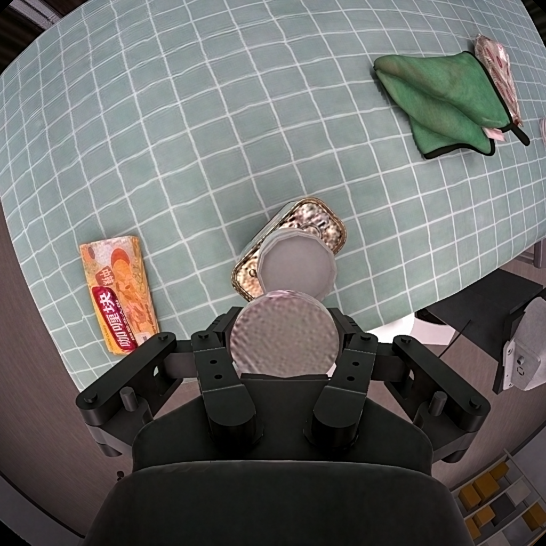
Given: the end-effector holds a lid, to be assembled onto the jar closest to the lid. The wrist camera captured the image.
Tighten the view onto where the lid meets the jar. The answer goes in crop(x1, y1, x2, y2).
crop(140, 230, 380, 470)
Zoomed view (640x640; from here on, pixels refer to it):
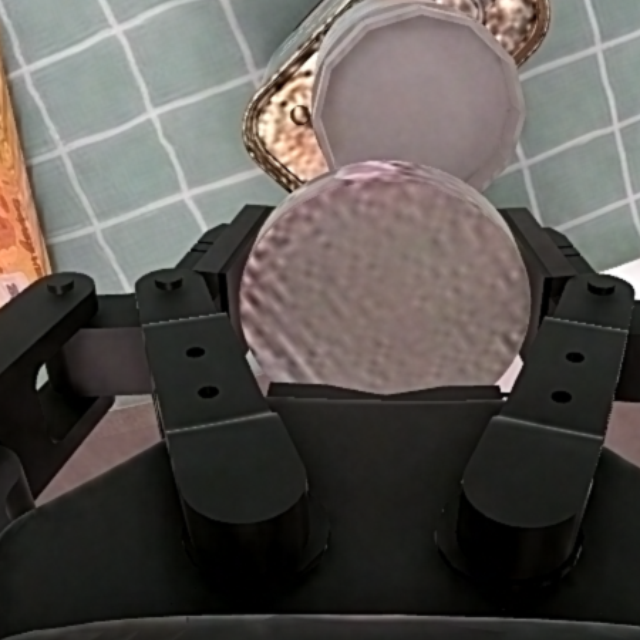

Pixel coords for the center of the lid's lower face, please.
(385, 290)

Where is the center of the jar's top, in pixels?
(422, 116)

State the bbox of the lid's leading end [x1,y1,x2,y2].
[249, 159, 521, 398]

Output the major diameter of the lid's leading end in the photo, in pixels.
272 px

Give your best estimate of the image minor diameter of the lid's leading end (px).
237 px

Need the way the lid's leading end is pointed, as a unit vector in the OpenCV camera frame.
[0.04, -0.25, 0.97]

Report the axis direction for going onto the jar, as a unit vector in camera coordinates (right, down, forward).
[-0.06, -0.26, 0.96]

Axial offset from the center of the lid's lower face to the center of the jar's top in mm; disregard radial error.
28.6 mm

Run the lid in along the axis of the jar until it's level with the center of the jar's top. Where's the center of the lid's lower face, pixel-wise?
(372, 230)

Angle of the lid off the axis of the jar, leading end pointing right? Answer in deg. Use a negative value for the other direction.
6

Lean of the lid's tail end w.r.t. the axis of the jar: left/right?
Left

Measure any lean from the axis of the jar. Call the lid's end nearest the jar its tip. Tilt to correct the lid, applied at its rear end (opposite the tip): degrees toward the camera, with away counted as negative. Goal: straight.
-3°

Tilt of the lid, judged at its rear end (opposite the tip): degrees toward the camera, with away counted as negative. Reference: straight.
3°

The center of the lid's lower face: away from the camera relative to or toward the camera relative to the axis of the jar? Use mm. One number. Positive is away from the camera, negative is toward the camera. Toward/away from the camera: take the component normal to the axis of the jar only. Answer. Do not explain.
22.2

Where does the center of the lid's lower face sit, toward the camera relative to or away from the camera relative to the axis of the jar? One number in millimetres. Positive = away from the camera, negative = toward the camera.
22.2
